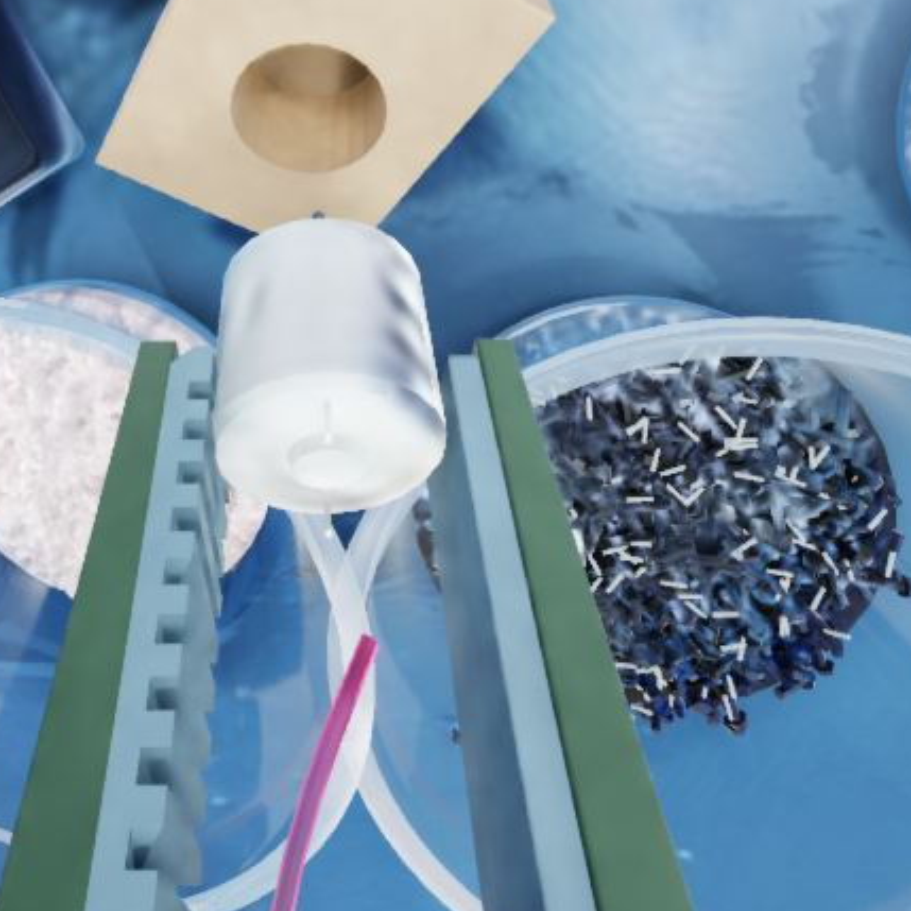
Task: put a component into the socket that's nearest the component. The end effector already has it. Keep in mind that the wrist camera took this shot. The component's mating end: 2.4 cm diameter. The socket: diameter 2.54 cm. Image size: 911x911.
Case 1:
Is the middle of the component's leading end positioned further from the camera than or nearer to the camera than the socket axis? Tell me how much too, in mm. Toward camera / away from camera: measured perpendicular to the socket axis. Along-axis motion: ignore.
0 mm

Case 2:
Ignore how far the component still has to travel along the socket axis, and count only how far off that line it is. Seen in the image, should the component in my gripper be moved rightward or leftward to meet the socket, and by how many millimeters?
Leftward, 3 mm

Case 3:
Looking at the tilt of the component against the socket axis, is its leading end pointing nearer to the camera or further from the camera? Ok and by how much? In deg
2° further

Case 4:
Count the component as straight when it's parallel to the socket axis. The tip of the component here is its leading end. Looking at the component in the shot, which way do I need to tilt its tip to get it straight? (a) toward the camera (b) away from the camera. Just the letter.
a

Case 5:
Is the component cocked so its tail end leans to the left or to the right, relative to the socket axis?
Right

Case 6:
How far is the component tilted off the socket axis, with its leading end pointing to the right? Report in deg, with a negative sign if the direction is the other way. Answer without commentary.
-4
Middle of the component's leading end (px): (318, 215)
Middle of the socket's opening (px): (308, 112)
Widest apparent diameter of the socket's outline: 158 px
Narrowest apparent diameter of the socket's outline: 129 px
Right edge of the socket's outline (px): (386, 119)
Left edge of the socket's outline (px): (229, 105)
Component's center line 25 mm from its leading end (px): (324, 365)
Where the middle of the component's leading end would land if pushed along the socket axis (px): (326, 114)
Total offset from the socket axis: 3 mm
